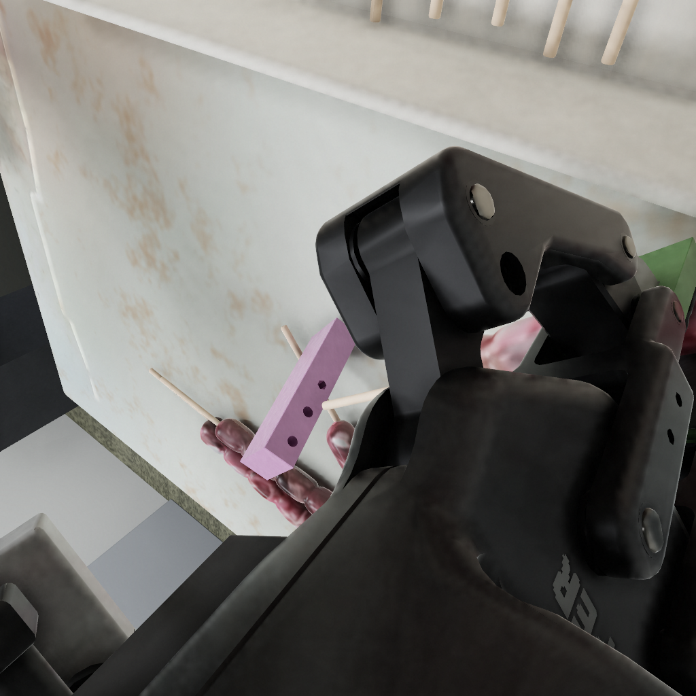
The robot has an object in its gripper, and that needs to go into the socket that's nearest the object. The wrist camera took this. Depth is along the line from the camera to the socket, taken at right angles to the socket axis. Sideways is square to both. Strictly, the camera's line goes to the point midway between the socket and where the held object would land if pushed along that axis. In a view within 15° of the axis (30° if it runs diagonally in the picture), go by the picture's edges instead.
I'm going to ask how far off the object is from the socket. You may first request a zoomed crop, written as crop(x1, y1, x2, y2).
crop(270, 360, 370, 460)
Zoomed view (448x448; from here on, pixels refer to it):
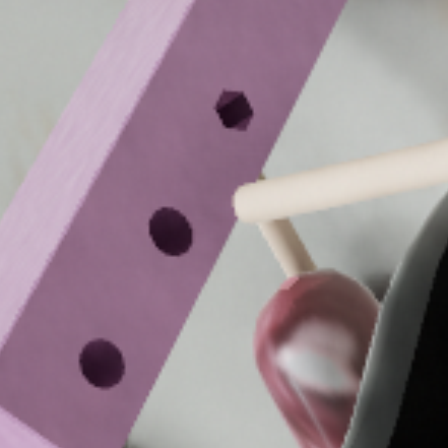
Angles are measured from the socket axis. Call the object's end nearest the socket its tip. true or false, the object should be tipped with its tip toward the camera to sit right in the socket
false
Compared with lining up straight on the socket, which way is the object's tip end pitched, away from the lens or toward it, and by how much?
Toward the lens, 2°
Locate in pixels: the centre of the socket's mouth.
(171, 231)
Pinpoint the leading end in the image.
(245, 205)
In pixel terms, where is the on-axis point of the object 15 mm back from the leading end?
(337, 182)
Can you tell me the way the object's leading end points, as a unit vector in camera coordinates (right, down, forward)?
[-0.65, 0.23, 0.73]
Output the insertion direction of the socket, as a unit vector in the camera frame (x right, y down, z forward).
[-0.54, 0.38, 0.75]
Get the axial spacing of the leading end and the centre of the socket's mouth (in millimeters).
15.1
